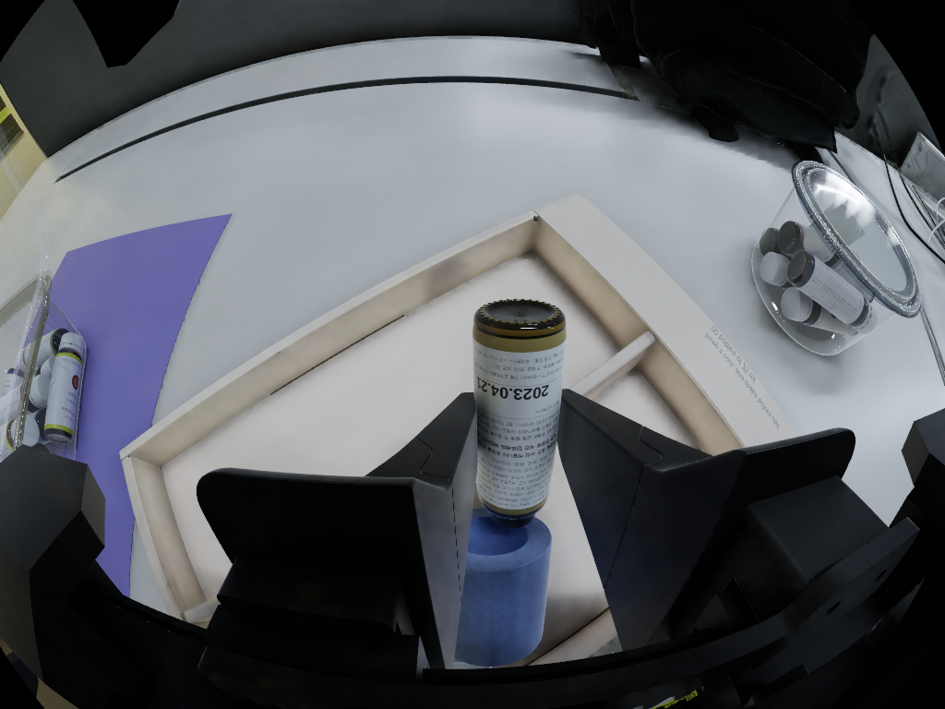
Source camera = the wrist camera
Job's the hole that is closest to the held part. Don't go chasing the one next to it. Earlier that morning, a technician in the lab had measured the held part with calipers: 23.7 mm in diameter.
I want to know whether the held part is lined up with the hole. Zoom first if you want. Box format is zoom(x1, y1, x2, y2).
zoom(300, 220, 690, 610)
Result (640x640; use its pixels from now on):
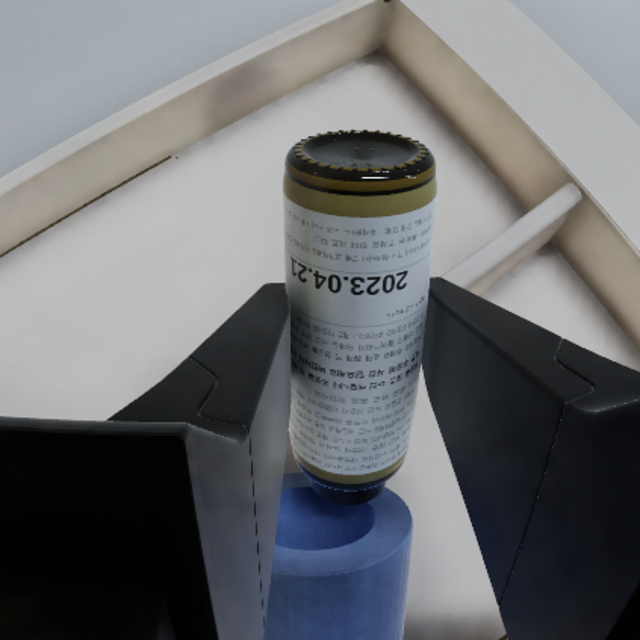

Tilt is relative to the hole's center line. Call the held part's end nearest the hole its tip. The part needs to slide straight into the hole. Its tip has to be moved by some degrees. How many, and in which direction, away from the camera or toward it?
20 degrees, toward the camera.

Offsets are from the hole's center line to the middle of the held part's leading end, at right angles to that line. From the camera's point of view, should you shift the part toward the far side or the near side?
The near side

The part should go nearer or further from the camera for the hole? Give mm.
Nearer, 10.8 mm.
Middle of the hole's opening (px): (312, 515)
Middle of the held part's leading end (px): (348, 476)
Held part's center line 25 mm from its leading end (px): (352, 384)
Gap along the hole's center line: 3.3 mm
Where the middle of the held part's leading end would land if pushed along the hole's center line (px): (347, 490)
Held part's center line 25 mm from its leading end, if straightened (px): (350, 363)
